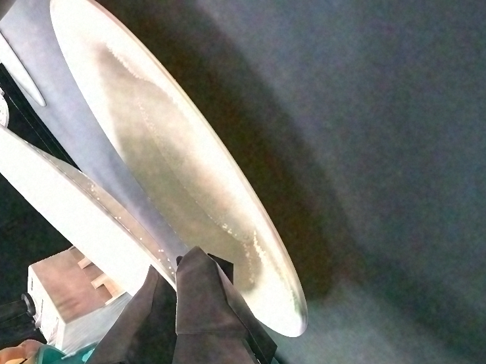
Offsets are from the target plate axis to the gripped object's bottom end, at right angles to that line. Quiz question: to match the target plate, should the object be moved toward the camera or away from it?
Toward it
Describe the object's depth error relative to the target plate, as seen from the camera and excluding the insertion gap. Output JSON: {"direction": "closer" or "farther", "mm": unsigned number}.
{"direction": "farther", "mm": 22.0}
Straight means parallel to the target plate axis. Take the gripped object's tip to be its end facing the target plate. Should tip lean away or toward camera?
toward
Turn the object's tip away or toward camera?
toward
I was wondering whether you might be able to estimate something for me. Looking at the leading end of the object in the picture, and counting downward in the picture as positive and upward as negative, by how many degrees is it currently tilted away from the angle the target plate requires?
-10.3°
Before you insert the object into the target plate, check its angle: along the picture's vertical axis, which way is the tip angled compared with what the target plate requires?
Up
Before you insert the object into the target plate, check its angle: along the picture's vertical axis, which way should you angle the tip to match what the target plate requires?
Down
